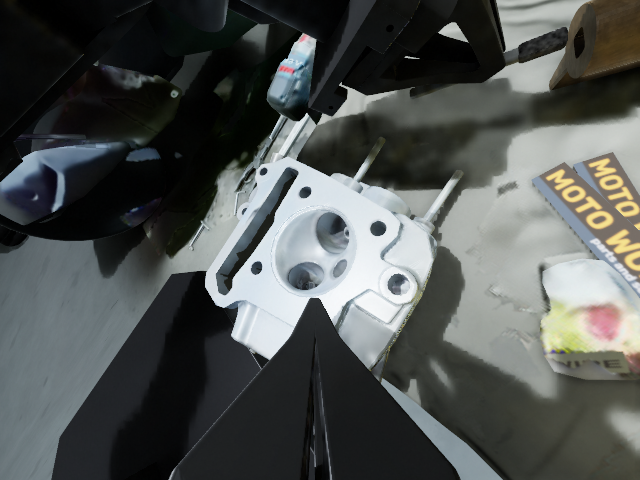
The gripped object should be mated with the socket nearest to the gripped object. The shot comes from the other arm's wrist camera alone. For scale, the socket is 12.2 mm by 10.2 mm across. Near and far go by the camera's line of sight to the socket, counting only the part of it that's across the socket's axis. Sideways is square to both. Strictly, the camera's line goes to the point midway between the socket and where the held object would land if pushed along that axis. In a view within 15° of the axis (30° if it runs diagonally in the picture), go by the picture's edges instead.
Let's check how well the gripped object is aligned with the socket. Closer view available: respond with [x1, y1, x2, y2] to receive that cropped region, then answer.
[490, 0, 610, 120]
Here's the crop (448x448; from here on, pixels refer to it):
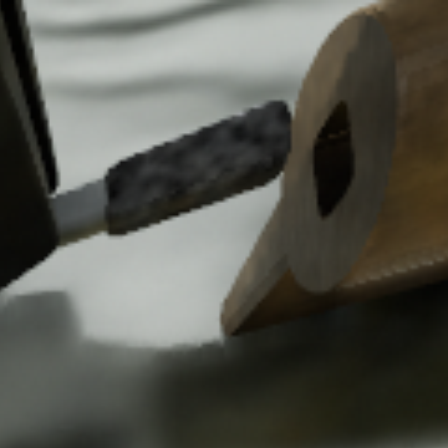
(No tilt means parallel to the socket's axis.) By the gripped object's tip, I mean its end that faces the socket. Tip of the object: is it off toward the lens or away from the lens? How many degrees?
Toward the lens, 11.1°
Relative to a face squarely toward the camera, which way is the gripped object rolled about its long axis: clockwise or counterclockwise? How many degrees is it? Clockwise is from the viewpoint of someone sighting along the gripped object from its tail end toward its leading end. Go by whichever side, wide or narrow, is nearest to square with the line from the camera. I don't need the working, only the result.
27.8 deg counterclockwise
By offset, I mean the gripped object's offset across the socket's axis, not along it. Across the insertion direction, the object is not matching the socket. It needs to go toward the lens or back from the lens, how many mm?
Back from the lens, 2 mm.
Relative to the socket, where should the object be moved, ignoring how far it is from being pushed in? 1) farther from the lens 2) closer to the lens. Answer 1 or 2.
1
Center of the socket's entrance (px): (332, 161)
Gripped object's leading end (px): (288, 136)
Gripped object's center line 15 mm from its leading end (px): (146, 189)
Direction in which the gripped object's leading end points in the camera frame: [0.79, -0.02, -0.61]
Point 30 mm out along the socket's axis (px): (67, 249)
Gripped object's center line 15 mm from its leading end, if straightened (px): (150, 184)
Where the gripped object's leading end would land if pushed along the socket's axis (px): (345, 116)
